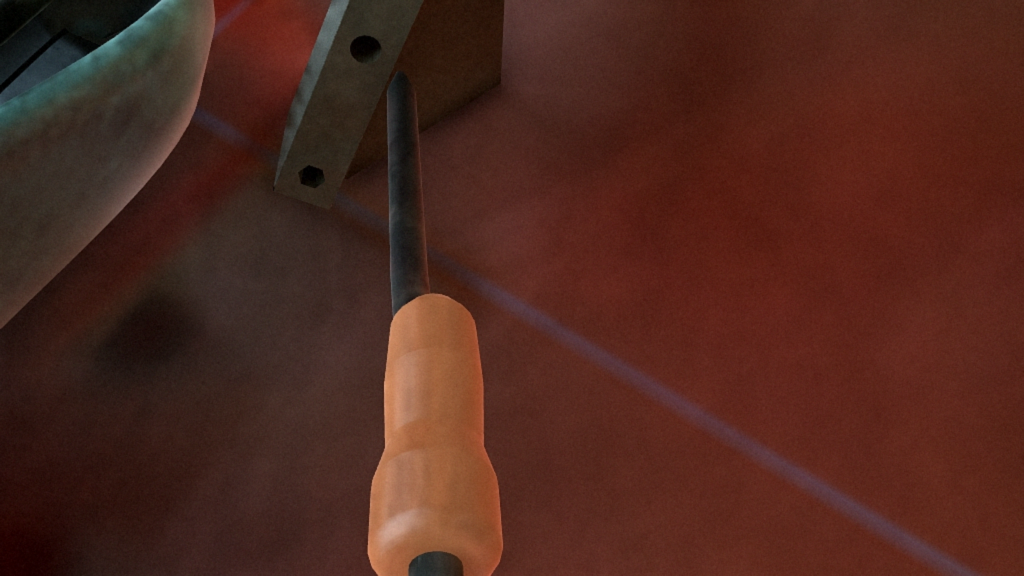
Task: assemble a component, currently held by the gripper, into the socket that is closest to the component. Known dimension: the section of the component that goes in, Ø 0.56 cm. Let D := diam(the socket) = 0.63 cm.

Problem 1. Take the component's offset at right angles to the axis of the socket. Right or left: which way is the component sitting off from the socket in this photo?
right
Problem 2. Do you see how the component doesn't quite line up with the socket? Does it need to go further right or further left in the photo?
It needs to go further left.
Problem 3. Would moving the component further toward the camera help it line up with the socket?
Yes
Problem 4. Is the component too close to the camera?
No.
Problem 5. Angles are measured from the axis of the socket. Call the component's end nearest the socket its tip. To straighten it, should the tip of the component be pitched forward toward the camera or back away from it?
The tip should be pitched forward toward the camera.
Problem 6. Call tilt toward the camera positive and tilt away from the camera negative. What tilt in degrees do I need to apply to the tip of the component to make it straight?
+3°
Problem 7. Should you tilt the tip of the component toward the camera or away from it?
toward
